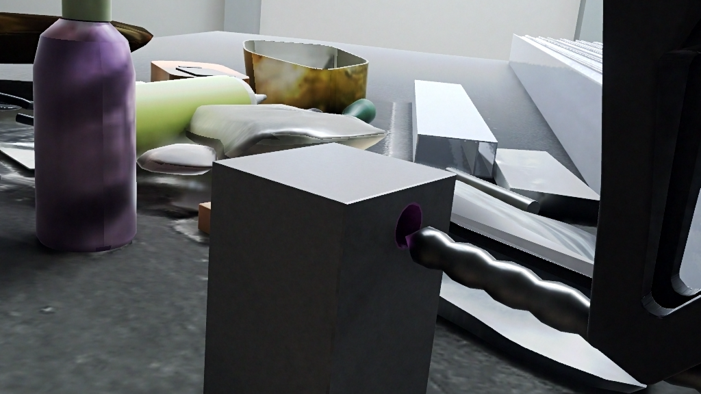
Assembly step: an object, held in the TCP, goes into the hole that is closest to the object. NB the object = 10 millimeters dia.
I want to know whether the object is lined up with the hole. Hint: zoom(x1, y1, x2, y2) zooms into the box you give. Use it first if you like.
zoom(340, 130, 550, 340)
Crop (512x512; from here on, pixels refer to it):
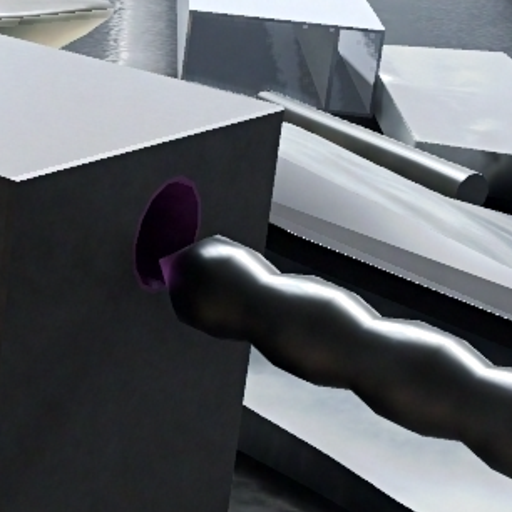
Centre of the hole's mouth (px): (167, 234)
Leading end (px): (158, 260)
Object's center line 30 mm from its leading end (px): (403, 370)
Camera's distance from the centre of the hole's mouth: 17.9 cm
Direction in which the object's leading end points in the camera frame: [-0.72, -0.31, 0.62]
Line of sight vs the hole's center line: 60.1 degrees
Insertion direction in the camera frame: [-0.78, -0.24, 0.58]
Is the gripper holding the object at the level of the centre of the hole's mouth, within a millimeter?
Yes
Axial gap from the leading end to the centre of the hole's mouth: 0.5 mm
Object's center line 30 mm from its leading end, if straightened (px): (419, 346)
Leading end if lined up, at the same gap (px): (171, 235)
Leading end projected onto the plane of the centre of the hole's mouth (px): (155, 258)
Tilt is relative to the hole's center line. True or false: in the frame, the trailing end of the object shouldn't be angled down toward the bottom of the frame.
True
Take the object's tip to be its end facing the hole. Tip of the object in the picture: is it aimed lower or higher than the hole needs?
higher
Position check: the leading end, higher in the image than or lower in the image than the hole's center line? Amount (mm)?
Lower, 2.8 mm
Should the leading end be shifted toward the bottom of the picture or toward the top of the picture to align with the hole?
Up
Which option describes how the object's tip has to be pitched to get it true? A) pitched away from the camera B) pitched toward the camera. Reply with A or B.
B
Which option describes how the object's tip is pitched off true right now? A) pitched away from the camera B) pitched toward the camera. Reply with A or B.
A
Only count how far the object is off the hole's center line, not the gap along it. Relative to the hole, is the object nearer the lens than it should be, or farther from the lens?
Nearer
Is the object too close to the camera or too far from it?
Too close
